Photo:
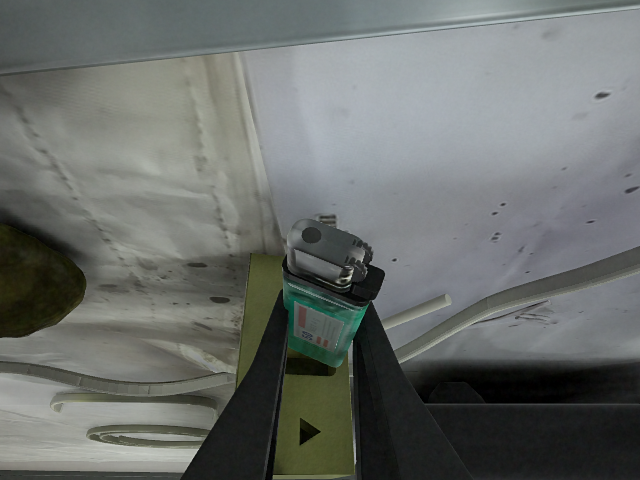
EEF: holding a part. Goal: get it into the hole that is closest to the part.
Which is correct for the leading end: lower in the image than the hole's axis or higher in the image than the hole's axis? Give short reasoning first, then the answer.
Leading end at (315, 346), hole at (307, 361)
Gap along the axis ≈ 15.1 mm
Pushed straight in, it lands at (308, 357)
Its miss has a component of 4.2 px up in the image
Scale that way ≈ 2.26 px/mm
Offset = 4.2 / 2.26 = 1.9 mm
Answer: higher
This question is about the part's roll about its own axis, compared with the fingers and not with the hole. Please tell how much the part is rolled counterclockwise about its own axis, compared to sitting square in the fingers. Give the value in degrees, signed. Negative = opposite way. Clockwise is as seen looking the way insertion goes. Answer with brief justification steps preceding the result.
Across its leading end, its midline runs from (288, 334) to (343, 358)
Square in the fingers, that would run from (285, 345) to (345, 347)
So it's rolled about 22° clockwise
Answer: -22
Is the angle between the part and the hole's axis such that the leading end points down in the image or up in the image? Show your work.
Leading end at (315, 346)
50 mm back along its center line: (325, 296)
If it were straight, that would be at (350, 292)
The difference has a component of 5.7 px down in the image
At about 2.99 px/mm, that's 5.7 / 2.99 = 1.9 mm
Its tail end leans asin(1.9 / 50) = 2° that way, so its leading end points up in the image
Answer: up
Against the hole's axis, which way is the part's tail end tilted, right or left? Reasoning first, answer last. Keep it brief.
Leading end at (315, 346)
50 mm back along its center line: (325, 296)
If it were straight, that would be at (350, 292)
The difference has a component of 25.3 px left
At about 3.22 px/mm, that's 25.3 / 3.22 = 7.9 mm
Its tail end leans asin(7.9 / 50) = 9° that way, so its leading end points right
Answer: left
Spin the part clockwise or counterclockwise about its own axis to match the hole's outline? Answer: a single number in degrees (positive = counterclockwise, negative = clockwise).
+23
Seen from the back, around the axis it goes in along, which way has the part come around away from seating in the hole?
Clockwise
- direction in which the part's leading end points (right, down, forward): [-0.07, 0.54, 0.84]
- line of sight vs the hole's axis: 20 degrees
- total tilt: 9 degrees
